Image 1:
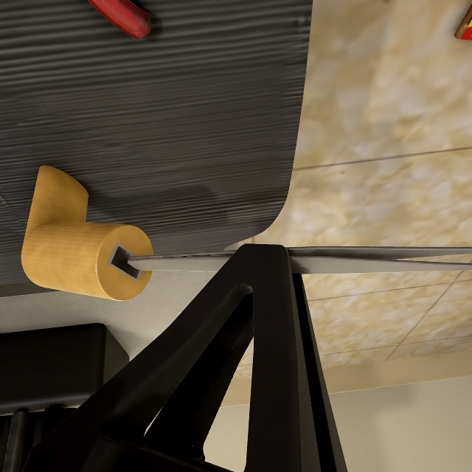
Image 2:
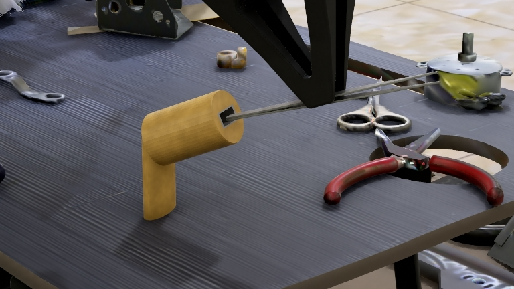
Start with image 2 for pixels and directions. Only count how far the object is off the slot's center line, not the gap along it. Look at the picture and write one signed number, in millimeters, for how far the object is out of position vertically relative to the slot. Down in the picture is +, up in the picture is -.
+0.7 mm
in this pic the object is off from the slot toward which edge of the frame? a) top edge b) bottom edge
b
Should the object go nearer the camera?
No
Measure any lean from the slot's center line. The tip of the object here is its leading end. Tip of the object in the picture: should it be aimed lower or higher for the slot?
lower
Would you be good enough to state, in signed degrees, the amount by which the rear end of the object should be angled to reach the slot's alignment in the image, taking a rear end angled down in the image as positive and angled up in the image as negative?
-6°
